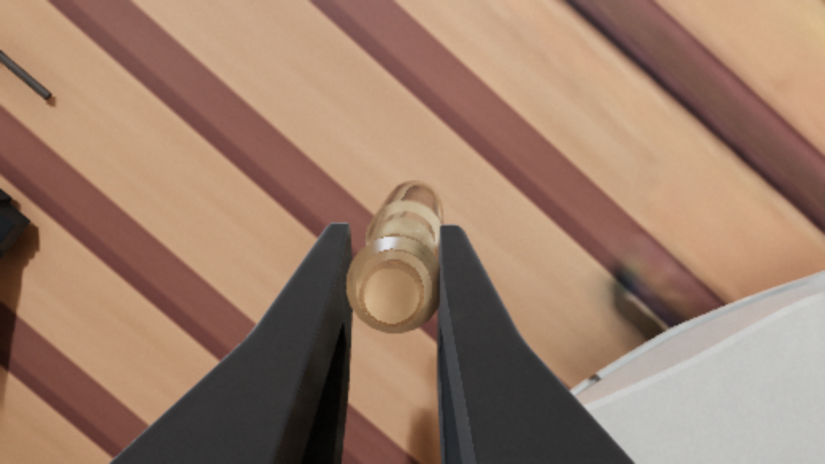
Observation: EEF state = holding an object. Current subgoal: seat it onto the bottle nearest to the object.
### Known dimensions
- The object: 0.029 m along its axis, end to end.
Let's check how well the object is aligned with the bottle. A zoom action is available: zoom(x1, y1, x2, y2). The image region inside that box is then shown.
zoom(290, 190, 530, 430)
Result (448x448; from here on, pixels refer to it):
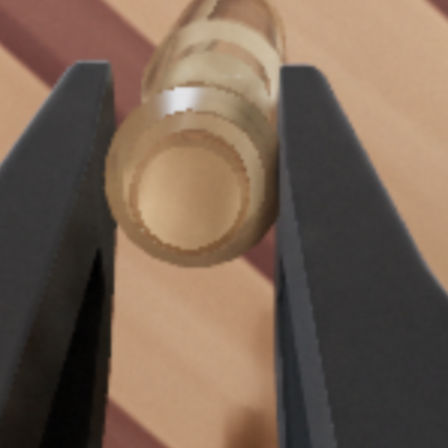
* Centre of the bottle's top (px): [210, 112]
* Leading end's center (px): [199, 164]
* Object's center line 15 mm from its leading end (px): [194, 179]
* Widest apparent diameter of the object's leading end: 165 px
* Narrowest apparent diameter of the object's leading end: 162 px
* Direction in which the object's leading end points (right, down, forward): [0.01, -0.02, 1.00]
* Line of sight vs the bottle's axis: 9.0°
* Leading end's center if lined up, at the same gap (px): [209, 117]
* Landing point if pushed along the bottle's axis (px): [201, 158]
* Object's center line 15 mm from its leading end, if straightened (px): [188, 200]
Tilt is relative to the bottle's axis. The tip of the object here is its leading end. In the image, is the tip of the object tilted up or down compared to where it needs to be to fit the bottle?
down
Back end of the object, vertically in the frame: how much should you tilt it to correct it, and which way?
6.2°, down
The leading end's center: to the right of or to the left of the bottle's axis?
Left
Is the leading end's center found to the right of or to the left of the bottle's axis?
Left
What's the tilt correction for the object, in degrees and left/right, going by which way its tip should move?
1.7° right
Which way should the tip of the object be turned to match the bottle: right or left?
Right
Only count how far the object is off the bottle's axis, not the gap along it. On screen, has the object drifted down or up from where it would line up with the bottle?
Down
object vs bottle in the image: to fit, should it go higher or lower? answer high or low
high
